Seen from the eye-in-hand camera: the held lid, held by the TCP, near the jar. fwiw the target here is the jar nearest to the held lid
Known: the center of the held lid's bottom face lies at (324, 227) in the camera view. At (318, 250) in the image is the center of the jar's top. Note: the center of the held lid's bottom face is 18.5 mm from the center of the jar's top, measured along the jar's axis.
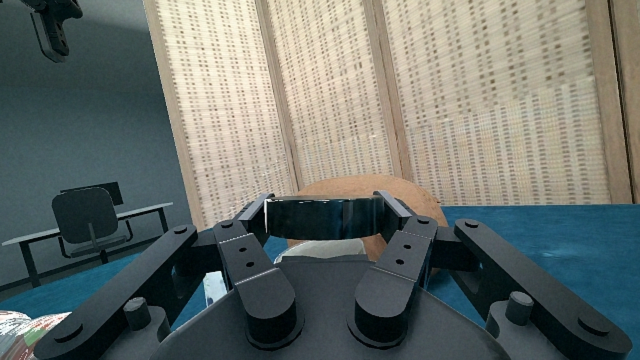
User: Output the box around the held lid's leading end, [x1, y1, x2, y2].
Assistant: [265, 219, 384, 240]
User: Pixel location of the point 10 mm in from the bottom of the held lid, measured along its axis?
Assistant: (324, 209)
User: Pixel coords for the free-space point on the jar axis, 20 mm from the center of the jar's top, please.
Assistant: (312, 220)
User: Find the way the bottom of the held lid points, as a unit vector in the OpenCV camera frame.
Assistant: [0.02, 1.00, -0.03]
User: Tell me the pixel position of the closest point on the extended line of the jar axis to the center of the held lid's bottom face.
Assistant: (312, 222)
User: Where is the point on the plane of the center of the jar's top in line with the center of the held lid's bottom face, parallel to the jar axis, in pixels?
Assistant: (331, 259)
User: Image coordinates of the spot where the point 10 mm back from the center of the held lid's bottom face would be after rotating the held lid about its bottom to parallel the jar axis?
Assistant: (320, 210)
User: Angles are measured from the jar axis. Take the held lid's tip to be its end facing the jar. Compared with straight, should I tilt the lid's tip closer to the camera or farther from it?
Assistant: Farther from the camera.
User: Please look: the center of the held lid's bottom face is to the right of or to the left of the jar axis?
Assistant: right
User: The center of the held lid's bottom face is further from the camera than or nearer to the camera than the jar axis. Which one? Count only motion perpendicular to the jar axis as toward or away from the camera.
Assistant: nearer
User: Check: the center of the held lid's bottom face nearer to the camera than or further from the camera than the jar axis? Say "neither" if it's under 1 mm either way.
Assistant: nearer
